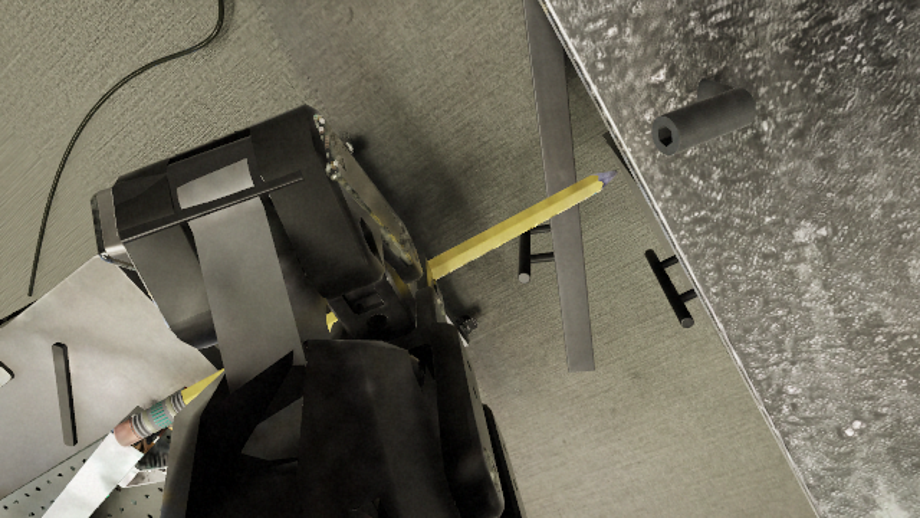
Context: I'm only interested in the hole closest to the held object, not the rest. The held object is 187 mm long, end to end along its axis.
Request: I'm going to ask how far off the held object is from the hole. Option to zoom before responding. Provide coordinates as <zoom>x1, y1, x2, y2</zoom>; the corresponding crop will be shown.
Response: <zoom>500, 10, 720, 230</zoom>
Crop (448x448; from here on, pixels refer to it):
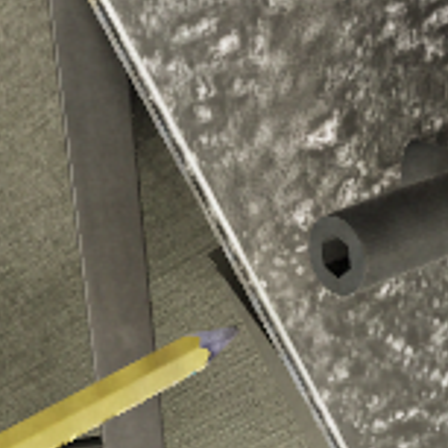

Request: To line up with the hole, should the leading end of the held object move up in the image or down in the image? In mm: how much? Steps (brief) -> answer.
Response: Leading end at (236, 329), hole at (335, 256)
Gap along the axis ≈ 25.5 mm
Pushed straight in, it lands at (347, 286)
Its miss has a component of 32.9 px down in the image
Scale that way ≈ 5.1 px/mm
Offset = 32.9 / 5.1 = 6.5 mm
=> Up, 6.5 mm

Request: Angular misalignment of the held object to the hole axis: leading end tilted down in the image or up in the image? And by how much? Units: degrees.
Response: Up, 6 deg

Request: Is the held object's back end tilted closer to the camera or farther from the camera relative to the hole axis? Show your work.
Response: If it were straight, the held object would be seen about 60° from end-on
It's seen about 54° from end-on
Its back end leans 60 - 54 = 6° closer to the camera, so its leading end points farther from the camera
=> Closer

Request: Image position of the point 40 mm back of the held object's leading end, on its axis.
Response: (69, 418)

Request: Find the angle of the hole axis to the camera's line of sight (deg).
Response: 54 deg

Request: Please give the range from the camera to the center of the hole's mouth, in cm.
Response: 21.9 cm

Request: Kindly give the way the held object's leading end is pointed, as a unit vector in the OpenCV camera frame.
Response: [0.85, -0.45, 0.28]
